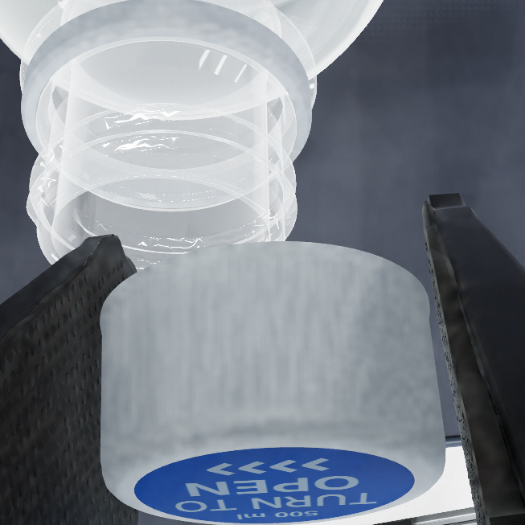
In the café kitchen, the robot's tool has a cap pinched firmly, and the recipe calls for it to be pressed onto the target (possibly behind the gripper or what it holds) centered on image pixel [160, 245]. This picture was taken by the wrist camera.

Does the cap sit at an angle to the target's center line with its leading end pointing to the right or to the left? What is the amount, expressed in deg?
Left, 2 degrees

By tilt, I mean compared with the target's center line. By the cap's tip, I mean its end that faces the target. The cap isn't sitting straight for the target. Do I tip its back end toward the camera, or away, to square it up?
Toward

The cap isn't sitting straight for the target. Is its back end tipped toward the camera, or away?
Away

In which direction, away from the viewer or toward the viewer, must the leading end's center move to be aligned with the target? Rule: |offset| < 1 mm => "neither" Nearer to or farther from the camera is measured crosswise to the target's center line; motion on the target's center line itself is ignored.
neither

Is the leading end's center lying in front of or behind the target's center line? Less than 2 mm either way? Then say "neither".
neither

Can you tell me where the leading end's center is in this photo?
[263, 317]

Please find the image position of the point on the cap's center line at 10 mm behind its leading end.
[269, 418]

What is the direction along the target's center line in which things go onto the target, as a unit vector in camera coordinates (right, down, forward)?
[0.02, -0.81, 0.58]

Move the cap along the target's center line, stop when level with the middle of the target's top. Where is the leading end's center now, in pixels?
[261, 251]
